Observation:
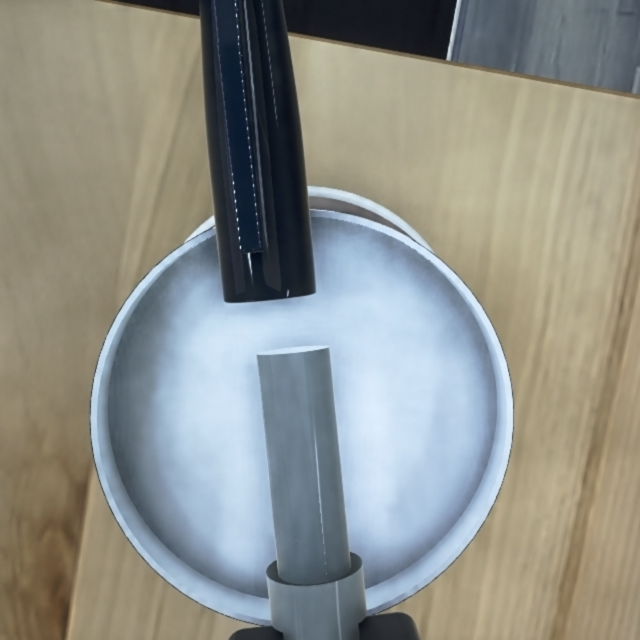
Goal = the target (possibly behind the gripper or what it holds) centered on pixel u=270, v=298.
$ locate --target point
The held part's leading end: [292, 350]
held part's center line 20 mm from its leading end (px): [308, 512]
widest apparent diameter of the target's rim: 77 px
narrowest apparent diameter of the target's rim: 3 px
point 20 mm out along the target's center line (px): [285, 446]
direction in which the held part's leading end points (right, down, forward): [-0.10, -0.99, -0.04]
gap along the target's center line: 6.1 mm
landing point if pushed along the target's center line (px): [287, 299]

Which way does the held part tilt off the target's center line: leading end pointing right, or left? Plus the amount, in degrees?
0.0°

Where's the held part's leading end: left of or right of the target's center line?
right

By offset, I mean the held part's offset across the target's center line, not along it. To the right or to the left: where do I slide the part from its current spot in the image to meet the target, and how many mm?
To the left, 2.2 mm

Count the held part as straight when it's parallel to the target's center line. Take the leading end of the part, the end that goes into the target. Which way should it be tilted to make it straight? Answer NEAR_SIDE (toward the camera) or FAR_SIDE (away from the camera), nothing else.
NEAR_SIDE

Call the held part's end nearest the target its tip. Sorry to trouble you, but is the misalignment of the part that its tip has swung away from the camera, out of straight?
Yes

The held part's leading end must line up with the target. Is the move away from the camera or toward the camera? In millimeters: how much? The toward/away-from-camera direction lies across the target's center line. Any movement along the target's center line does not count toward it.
Hard to tell from this view: somewhere between 4.0 mm away and 18.0 mm away. I'd look again from closer, or from another side.
